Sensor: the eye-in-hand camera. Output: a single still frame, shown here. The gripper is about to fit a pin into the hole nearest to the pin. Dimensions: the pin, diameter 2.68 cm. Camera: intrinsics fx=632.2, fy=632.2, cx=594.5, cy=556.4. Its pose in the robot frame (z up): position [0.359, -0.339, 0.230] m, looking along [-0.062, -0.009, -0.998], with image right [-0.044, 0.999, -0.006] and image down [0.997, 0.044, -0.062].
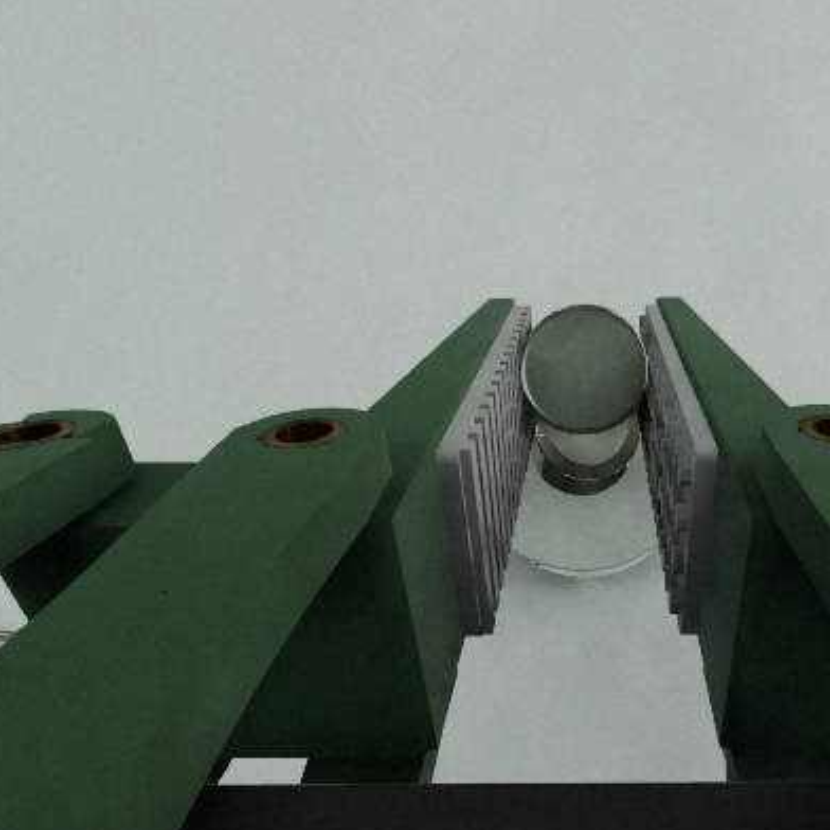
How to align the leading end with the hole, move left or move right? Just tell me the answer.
Left
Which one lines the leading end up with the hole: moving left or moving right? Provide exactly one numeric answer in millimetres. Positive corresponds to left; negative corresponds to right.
2
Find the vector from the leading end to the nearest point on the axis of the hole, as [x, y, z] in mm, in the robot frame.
[0.1, -2.2, 0.0]
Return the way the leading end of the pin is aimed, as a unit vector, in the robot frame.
[-0.13, -0.01, -0.99]
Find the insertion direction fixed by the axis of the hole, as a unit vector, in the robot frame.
[0.00, 0.00, -1.00]
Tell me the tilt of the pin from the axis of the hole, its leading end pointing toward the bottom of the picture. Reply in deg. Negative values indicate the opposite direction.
-8
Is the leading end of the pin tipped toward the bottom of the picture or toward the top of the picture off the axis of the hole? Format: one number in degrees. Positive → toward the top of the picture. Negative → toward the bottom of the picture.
8
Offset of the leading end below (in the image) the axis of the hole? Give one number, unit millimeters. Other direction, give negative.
0
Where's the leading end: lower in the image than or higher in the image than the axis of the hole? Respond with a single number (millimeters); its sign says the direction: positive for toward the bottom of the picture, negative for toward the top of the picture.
0
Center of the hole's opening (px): (581, 444)
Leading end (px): (588, 426)
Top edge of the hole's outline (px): (581, 393)
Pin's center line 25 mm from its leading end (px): (587, 411)
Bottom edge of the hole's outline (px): (581, 495)
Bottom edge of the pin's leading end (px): (588, 480)
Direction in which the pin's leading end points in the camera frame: [0.00, -0.07, 1.00]
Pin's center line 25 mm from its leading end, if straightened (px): (586, 395)
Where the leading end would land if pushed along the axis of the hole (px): (589, 444)
